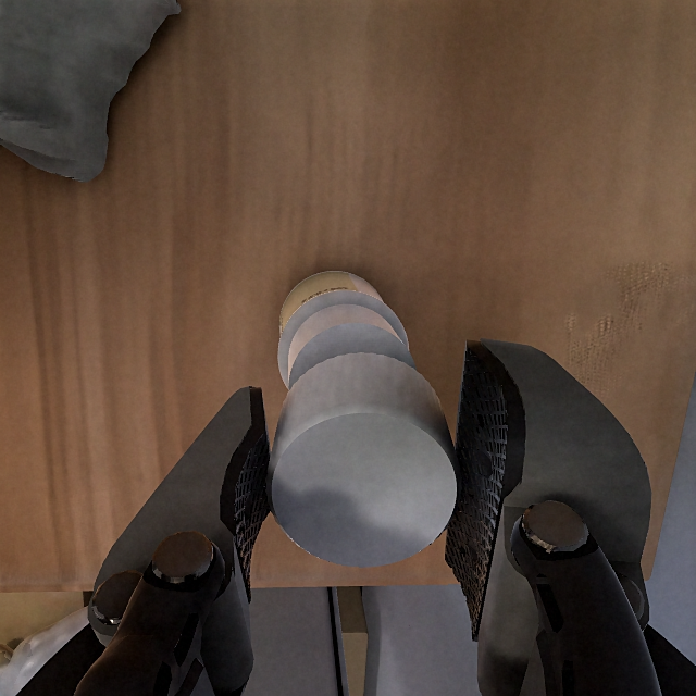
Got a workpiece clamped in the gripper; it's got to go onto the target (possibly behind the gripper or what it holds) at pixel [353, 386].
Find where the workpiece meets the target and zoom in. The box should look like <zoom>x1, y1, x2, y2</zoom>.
<zoom>220, 250, 550, 580</zoom>
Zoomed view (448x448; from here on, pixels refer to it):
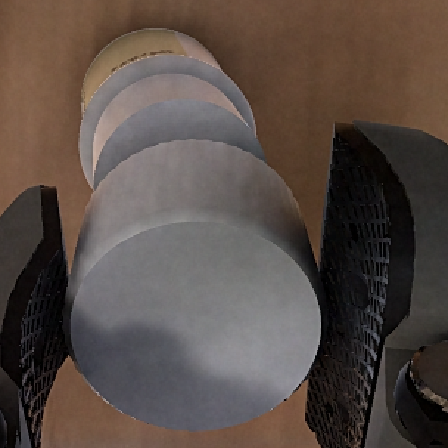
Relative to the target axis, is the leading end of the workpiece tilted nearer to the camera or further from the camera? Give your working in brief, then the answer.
Leading end at [192, 242]
20 mm back along its center line: [194, 315]
If it were straight, that would be at [209, 299]
The difference has a component of 10.7 px further from the camera
At about 6.43 px/mm, that's 10.7 / 6.43 = 1.7 mm
Its back end leans asin(1.7 / 20) = 5° that way, so its leading end points nearer to the camera
Answer: nearer
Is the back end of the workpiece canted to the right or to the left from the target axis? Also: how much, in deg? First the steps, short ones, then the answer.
Leading end at [192, 242]
20 mm back along its center line: [194, 315]
If it were straight, that would be at [209, 299]
The difference has a component of 18.6 px to the left
At about 7.16 px/mm, that's 18.6 / 7.16 = 2.6 mm
Its back end leans asin(2.6 / 20) = 7° that way, so its leading end points to the right
Answer: left, 7°
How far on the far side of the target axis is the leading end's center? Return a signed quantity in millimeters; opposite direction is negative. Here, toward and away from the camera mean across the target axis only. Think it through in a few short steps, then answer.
Leading end at [192, 242], target at [181, 184]
Gap along the axis ≈ 17.0 mm
Pushed straight on, it lands at [181, 205]
Its miss has a component of 19.6 px further from the camera
Scale that way ≈ 5.15 px/mm
Offset = 19.6 / 5.15 = 3.8 mm
Answer: 3.8
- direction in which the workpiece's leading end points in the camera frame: [0.00, -0.38, 0.92]
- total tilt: 9°
